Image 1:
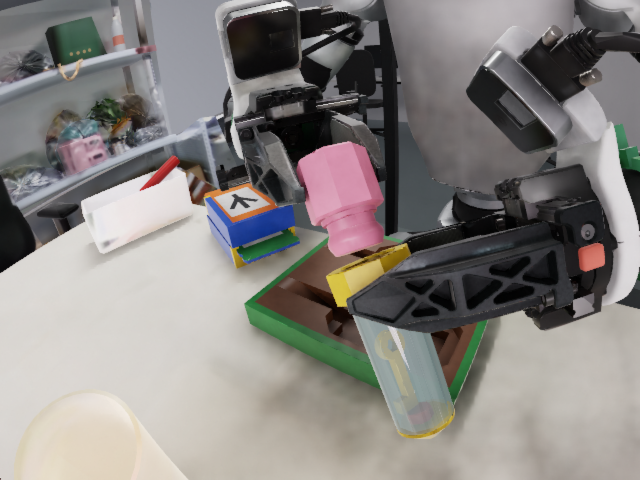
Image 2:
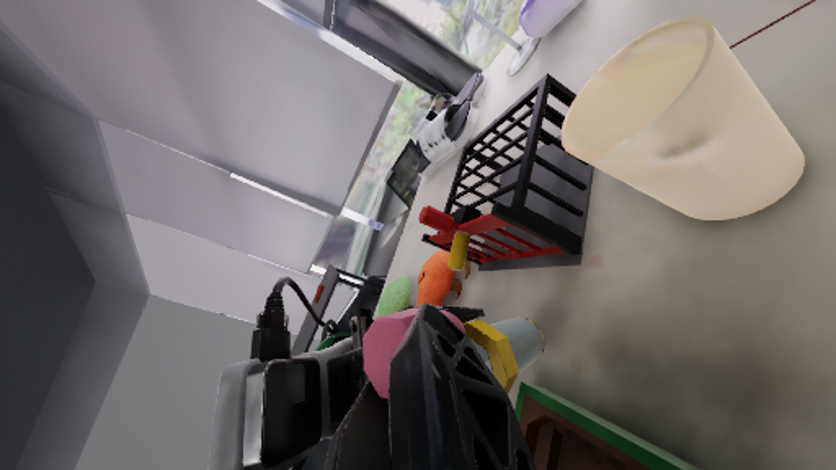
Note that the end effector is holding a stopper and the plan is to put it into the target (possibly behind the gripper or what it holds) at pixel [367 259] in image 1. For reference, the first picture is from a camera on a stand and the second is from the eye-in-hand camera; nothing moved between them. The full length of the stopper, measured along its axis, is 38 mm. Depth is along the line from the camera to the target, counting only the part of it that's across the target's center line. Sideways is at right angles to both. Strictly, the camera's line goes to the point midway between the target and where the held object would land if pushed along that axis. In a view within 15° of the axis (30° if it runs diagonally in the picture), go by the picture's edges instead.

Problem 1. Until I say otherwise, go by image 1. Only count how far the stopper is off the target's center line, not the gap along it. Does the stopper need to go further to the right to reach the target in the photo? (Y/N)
Y

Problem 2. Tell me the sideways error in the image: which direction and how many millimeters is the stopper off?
Left, 1.5 mm

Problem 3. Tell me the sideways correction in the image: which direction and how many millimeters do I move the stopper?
Right, 1.5 mm

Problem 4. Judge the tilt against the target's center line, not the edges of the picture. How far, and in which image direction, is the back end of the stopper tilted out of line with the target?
3.6° to the right

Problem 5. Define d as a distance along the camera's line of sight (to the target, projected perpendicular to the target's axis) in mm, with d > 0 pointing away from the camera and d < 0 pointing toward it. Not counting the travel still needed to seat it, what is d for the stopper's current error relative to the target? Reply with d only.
-15.0

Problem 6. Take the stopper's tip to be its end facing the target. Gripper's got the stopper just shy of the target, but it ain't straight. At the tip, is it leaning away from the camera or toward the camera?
Toward

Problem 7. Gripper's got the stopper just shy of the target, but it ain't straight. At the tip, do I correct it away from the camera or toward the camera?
Away

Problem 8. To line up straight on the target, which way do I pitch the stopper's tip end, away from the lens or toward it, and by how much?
Away from the lens, 4.3°
